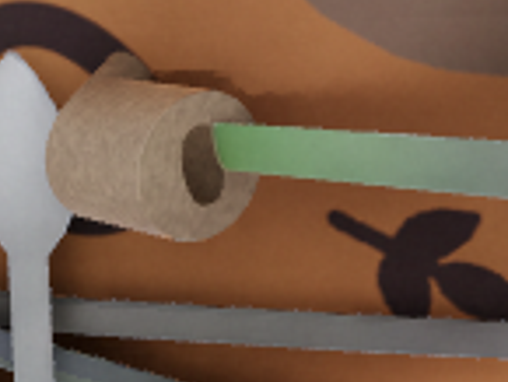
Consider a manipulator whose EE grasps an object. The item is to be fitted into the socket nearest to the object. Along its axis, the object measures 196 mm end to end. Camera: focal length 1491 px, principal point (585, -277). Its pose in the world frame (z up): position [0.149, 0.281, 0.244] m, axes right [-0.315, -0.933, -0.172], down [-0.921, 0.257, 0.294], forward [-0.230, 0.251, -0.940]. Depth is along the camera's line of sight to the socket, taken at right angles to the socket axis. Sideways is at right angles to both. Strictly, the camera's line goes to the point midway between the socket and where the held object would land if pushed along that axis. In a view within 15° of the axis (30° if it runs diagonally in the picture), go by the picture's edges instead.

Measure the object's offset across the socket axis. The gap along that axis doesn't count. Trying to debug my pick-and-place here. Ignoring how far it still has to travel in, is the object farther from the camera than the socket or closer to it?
Closer
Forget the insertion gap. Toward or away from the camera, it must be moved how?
Away from the camera
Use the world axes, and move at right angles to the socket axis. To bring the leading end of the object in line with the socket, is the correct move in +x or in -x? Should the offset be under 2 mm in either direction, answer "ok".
-x
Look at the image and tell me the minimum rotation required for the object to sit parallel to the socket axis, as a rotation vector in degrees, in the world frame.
[0, -2, -3]
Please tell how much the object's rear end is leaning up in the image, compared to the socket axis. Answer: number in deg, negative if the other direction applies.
+3
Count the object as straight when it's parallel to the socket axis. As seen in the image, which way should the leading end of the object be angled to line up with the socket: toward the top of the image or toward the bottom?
top
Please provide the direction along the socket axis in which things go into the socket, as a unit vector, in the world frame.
[0.00, 0.88, -0.47]
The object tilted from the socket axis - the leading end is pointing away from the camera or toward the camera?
Away
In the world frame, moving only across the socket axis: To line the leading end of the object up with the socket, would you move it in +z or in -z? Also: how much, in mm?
+z, 0.9 mm
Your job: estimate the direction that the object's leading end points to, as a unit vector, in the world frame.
[-0.06, 0.89, -0.46]
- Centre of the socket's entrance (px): (202, 165)
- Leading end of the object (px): (219, 146)
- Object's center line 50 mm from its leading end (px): (404, 159)
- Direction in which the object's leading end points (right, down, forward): [-0.73, 0.15, 0.67]
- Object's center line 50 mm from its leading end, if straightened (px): (410, 178)
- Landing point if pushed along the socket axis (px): (198, 142)
